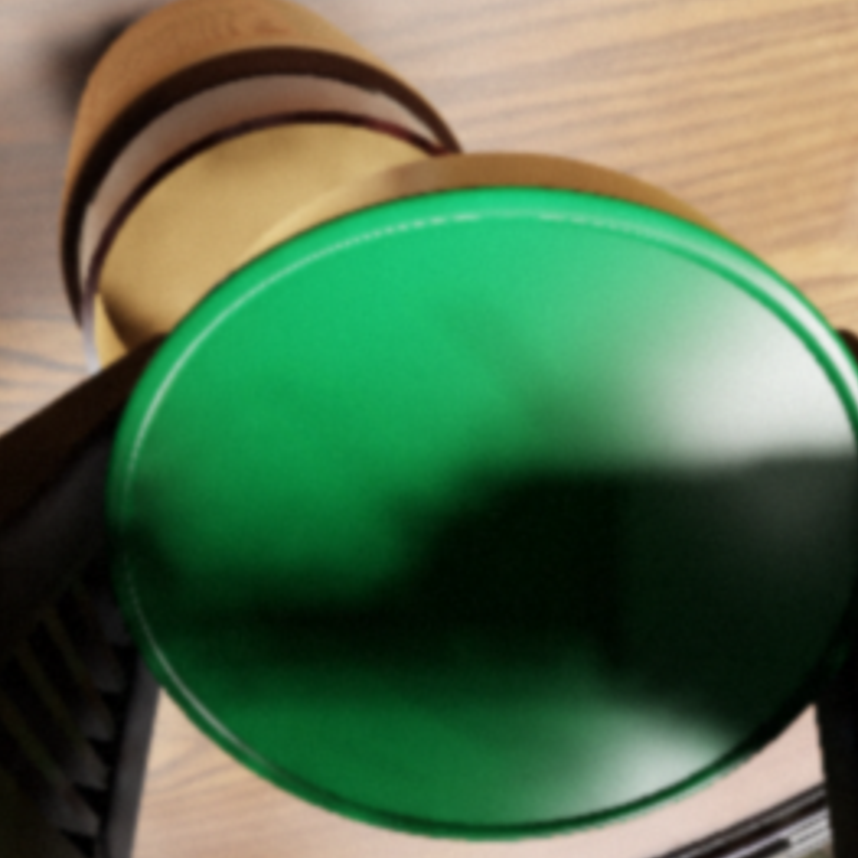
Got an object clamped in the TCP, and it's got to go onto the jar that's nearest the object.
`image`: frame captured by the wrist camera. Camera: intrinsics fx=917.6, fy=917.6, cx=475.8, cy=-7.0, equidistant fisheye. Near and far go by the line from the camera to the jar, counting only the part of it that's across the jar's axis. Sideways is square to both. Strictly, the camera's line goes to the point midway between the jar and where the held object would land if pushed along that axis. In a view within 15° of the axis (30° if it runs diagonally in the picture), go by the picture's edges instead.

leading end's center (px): (496, 478)
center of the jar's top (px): (307, 325)
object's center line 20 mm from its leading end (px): (502, 583)
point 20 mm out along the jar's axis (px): (345, 408)
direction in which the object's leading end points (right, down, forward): [-0.01, 0.07, 1.00]
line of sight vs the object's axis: 26°
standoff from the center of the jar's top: 37.6 mm
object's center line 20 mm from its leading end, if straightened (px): (588, 609)
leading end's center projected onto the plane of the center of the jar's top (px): (387, 312)
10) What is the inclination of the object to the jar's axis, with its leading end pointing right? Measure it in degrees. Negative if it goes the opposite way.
14
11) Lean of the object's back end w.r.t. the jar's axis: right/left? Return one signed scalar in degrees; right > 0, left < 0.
-14
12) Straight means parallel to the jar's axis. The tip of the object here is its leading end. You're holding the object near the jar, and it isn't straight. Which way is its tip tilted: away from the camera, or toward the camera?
away
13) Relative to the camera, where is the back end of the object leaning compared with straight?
Toward the camera
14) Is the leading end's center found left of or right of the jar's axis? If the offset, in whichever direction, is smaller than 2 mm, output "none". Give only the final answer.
right
